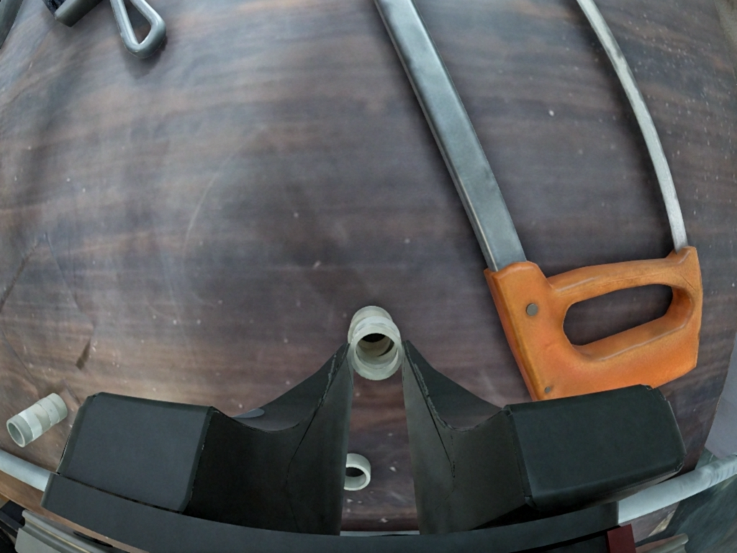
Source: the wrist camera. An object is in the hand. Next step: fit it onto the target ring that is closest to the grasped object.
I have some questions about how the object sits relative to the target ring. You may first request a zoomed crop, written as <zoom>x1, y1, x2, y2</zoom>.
<zoom>320, 300, 420, 400</zoom>
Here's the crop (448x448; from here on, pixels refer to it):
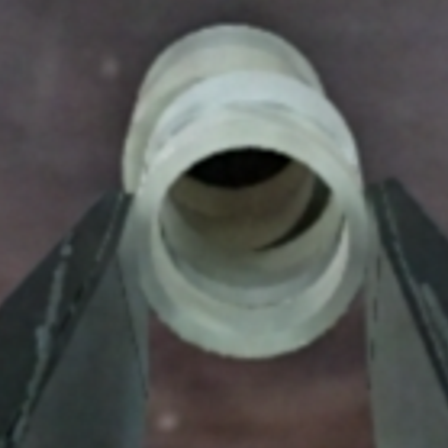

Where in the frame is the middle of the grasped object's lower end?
[251, 218]

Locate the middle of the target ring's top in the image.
[251, 205]

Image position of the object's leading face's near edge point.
[251, 106]

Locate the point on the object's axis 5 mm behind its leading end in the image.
[250, 230]

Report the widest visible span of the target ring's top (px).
225

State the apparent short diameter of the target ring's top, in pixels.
209

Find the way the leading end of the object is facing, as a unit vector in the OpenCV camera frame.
[0.04, -0.02, 1.00]

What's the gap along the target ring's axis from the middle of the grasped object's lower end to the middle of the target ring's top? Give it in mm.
2.2 mm

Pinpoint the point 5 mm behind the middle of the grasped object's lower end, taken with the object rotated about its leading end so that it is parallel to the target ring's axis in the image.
[251, 238]

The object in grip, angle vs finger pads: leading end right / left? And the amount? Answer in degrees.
0°

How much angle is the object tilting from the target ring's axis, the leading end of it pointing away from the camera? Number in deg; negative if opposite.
+9

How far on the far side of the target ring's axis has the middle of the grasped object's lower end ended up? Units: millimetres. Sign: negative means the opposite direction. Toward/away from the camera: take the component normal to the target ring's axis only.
+0.5
